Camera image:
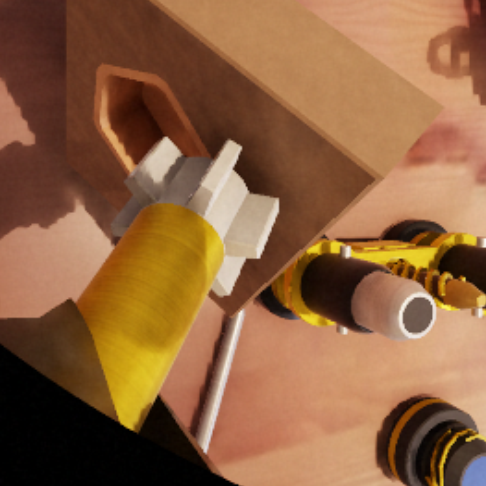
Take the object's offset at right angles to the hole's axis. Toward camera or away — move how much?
19 mm away from the camera.
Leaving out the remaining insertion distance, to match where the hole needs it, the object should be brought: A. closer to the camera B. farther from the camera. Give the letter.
B
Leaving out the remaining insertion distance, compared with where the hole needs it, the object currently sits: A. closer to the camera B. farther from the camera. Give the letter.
A
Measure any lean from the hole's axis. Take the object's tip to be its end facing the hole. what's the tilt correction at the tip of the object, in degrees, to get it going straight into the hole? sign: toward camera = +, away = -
+16.5°
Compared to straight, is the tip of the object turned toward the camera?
No
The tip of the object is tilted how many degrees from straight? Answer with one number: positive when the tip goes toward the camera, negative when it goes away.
-16.5°
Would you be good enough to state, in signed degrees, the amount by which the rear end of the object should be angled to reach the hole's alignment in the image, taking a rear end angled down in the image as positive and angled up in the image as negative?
-10.3°
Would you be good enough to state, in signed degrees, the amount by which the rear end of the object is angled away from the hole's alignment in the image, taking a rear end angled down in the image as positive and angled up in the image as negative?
+10.3°
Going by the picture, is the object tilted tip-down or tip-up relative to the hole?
tip-up
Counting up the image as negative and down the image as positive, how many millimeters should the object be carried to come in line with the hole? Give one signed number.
-20 mm
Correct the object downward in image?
No
